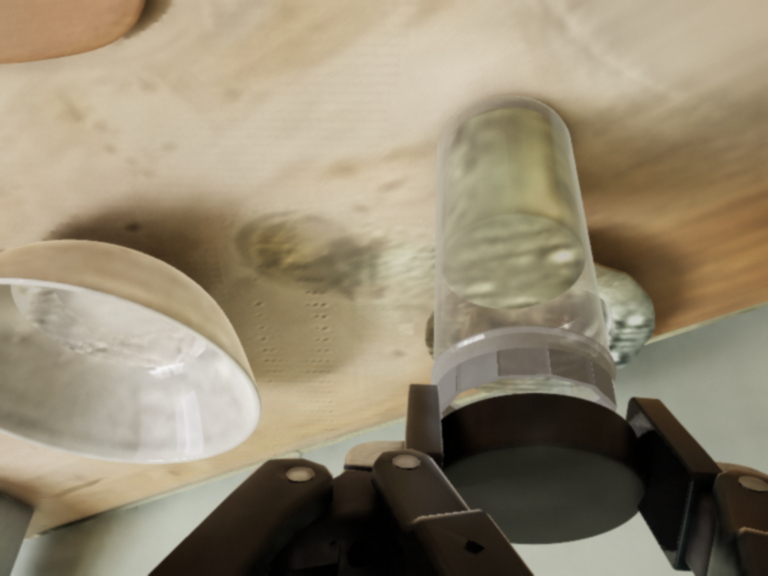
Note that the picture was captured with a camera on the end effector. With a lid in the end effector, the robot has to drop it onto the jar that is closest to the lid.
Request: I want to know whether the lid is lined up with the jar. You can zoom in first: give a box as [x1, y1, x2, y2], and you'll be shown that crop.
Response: [400, 266, 710, 576]
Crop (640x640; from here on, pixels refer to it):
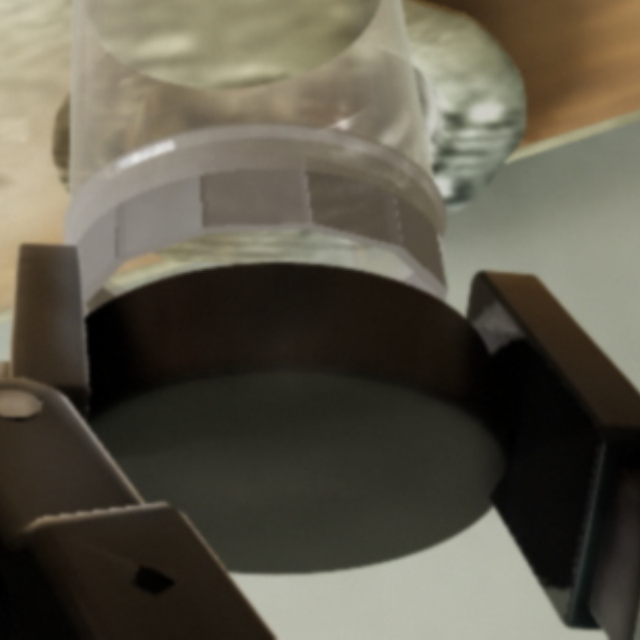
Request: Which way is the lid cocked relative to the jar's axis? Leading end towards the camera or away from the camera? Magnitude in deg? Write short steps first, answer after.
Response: If it were straight, the lid would be seen about 65° from end-on
It's seen about 60° from end-on
Its back end leans 65 - 60 = 5° towards the camera, so its leading end points away from the camera
=> 5° away
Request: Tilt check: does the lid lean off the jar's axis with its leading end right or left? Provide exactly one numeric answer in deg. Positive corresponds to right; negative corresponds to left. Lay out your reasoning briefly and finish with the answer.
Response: Leading end at [265, 383]
10 mm back along its center line: [272, 463]
If it were straight, that would be at [273, 466]
The difference has a component of 0.8 px left
At about 9.05 px/mm, that's 0.8 / 9.05 = 0.1 mm
Its back end leans asin(0.1 / 10) = 1° that way, so its leading end points right
=> 1
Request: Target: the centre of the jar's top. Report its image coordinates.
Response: [258, 321]
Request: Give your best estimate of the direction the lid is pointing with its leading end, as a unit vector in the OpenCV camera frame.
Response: [0.07, -0.73, 0.68]
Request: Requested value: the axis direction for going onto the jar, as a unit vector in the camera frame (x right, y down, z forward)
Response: [0.04, -0.78, 0.63]
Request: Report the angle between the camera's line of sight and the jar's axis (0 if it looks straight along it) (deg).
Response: 63
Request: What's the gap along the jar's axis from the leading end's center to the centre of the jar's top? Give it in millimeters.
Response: 7.7 mm
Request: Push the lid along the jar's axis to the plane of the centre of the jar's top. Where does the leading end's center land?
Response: [259, 323]
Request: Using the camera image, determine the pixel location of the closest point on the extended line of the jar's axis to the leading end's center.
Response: [264, 380]
